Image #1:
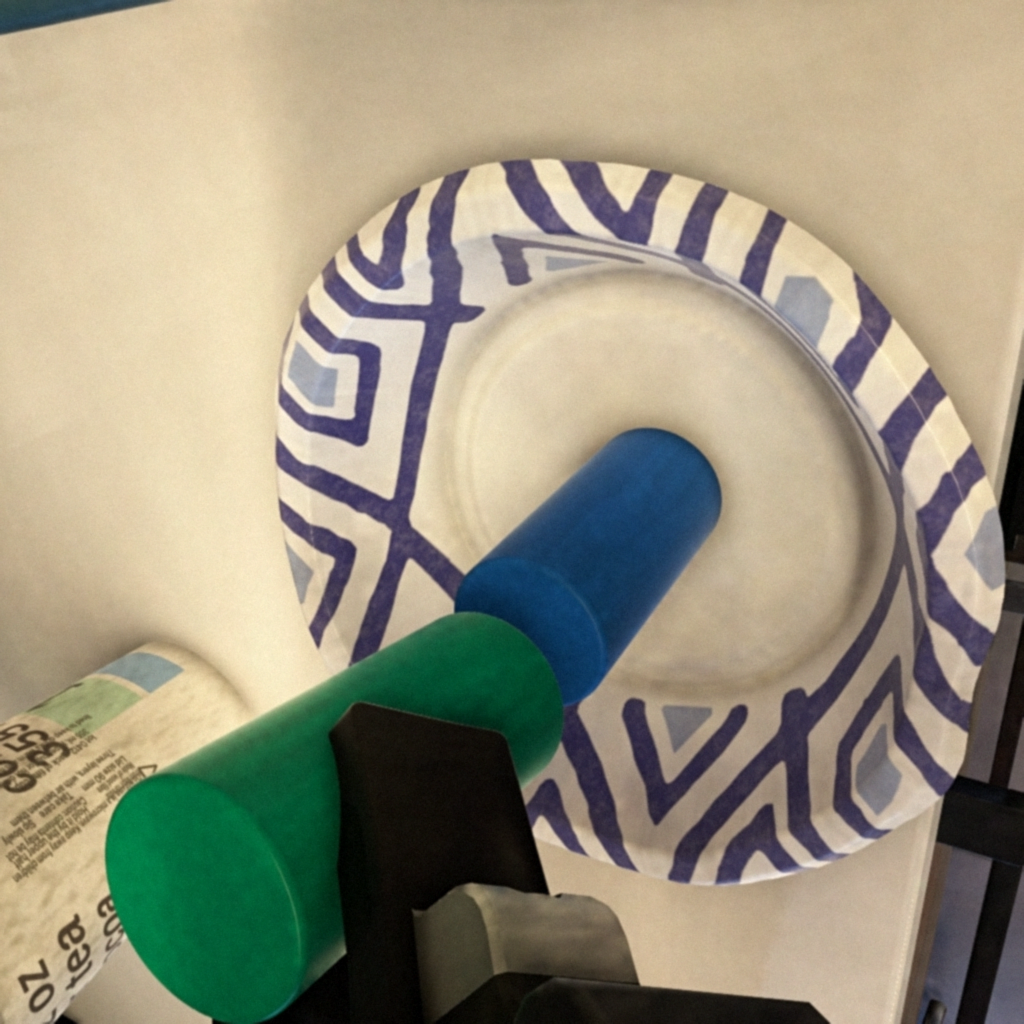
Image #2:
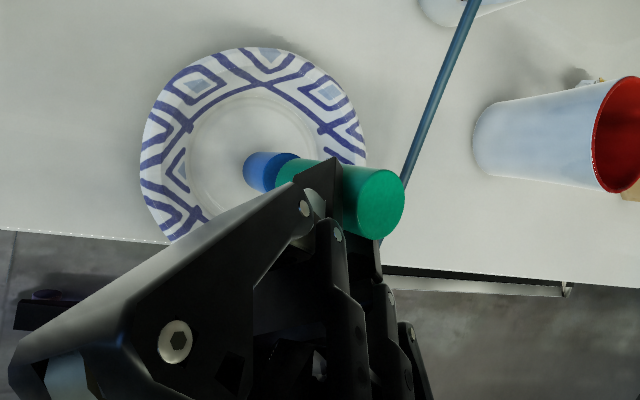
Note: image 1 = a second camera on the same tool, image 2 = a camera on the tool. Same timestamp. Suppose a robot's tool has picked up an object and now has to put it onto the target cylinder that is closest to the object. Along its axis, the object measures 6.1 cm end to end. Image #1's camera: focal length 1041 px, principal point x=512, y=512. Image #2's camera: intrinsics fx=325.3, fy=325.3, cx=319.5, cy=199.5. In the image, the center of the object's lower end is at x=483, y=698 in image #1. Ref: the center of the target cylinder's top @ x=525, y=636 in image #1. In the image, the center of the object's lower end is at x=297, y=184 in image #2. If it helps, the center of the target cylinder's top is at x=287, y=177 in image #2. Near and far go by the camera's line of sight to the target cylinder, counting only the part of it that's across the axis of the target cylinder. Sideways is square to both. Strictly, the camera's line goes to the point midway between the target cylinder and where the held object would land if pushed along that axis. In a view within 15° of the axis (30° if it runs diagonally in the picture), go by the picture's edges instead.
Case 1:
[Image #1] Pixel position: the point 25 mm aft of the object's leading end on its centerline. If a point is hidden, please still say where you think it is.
x=390, y=764
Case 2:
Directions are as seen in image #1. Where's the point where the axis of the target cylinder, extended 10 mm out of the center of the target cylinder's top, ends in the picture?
x=496, y=668
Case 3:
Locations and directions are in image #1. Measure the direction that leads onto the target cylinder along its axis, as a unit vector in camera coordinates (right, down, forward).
[0.48, -0.42, 0.77]
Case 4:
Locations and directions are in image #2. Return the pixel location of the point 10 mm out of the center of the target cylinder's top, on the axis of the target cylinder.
x=293, y=179
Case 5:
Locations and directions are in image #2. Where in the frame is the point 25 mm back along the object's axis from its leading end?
x=326, y=191
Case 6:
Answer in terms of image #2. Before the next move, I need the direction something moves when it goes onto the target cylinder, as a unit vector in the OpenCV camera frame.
[-0.41, -0.14, 0.90]
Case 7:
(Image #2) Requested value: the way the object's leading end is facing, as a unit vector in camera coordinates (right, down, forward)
[-0.61, -0.17, 0.78]
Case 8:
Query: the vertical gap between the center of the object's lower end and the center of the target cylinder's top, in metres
0.0177
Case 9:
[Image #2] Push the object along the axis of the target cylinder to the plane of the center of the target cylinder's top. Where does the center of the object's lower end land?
x=286, y=181
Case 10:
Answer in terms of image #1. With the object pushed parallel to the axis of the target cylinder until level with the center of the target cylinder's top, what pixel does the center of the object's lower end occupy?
x=536, y=639
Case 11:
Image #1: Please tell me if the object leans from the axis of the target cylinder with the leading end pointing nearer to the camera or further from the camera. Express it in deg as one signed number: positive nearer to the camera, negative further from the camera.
-11
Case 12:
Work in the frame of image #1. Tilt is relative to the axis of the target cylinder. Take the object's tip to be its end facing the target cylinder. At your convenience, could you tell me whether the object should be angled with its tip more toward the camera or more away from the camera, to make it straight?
Toward
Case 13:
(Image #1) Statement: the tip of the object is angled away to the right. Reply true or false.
true
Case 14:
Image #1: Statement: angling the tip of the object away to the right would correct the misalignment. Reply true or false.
false
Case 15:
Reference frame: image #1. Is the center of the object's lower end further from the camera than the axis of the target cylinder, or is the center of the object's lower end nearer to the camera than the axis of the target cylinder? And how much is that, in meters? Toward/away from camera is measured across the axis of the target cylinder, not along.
0.0012 m nearer
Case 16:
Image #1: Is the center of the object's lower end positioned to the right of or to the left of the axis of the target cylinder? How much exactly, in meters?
0.0017 m right
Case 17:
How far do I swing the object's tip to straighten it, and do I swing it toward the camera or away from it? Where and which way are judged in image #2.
13°, away from the camera
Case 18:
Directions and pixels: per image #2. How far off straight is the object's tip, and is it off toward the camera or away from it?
13°, toward the camera
